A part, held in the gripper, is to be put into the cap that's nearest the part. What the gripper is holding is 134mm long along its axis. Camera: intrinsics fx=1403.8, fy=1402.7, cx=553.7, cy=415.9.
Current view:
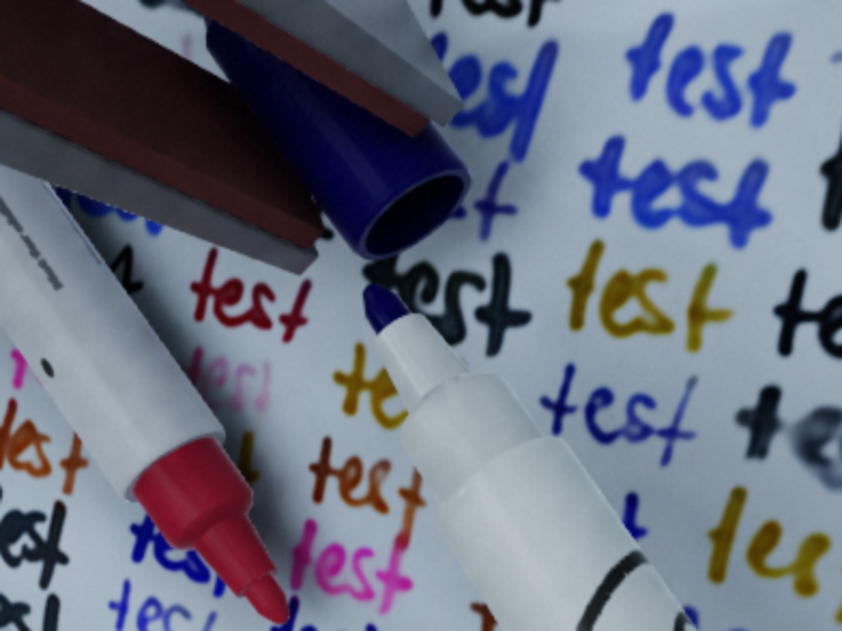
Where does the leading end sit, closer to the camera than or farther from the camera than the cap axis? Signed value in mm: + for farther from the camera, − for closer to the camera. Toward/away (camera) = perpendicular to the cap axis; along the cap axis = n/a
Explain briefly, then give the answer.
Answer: Leading end at (367, 284), cap at (415, 215)
Gap along the axis ≈ 6.0 mm
Pushed straight in, it lands at (336, 242)
Its miss has a component of 25.4 px closer to the camera
Scale that way ≈ 3.43 px/mm
Offset = 25.4 / 3.43 = 7.4 mm
Answer: -7.4

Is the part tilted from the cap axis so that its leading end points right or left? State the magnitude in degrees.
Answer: Right, 2°

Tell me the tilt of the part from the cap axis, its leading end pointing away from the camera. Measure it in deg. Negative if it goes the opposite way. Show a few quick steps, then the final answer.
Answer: If it were straight, the part would be seen about 69° from end-on
It's seen about 64° from end-on
Its back end leans 69 - 64 = 5° closer to the camera, so its leading end points farther from the camera
Answer: +5
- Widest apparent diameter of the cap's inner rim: 119 px
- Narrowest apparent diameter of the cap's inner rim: 44 px
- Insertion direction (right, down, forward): [-0.59, -0.78, 0.20]
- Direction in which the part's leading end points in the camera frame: [-0.54, -0.78, 0.30]
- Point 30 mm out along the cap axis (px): (570, 420)
